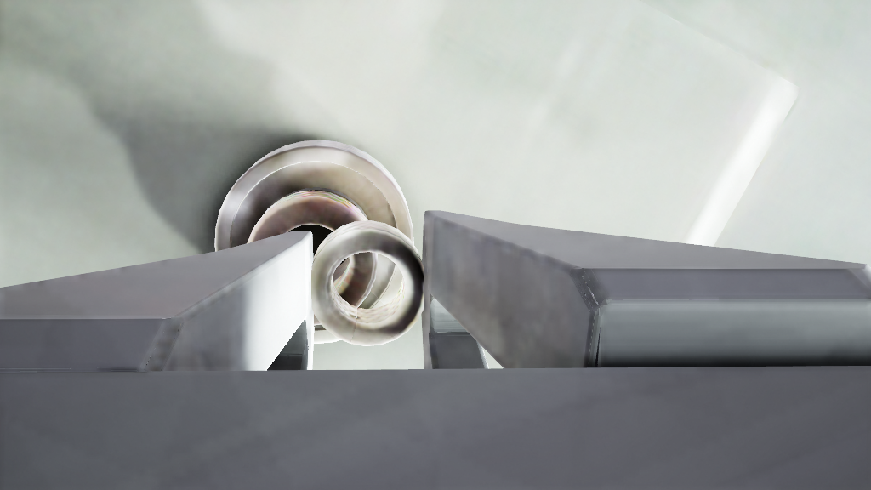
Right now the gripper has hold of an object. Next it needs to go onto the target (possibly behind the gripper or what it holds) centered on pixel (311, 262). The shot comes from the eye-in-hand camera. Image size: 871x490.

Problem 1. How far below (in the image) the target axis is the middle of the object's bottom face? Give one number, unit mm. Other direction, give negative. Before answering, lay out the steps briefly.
Leading end at (367, 275), target at (311, 262)
Gap along the axis ≈ 1.9 mm
Pushed straight on, it lands at (367, 271)
Its miss has a component of 10.0 px down in the image
Scale that way ≈ 6.81 px/mm
Offset = 10.0 / 6.81 = 1.5 mm
Final answer: 1.5

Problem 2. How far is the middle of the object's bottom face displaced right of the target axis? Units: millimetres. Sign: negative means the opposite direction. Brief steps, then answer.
Leading end at (367, 275), target at (311, 262)
Gap along the axis ≈ 1.9 mm
Pushed straight on, it lands at (367, 271)
Its miss has a component of 56.2 px right
Scale that way ≈ 7.01 px/mm
Offset = 56.2 / 7.01 = 8.0 mm
Final answer: 8.0

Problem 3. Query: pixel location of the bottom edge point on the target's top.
(313, 327)

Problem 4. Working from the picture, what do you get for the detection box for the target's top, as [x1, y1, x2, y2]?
[244, 197, 377, 326]

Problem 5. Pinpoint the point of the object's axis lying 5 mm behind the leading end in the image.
(367, 282)

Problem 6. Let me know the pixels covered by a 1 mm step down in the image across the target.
6.8

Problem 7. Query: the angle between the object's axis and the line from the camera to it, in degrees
13°

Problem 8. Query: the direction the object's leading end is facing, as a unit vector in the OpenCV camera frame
[-0.08, -0.19, 0.98]

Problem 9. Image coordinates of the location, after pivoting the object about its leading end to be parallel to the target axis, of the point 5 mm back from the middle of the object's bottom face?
(367, 283)

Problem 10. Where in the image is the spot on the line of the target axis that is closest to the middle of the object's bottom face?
(310, 265)
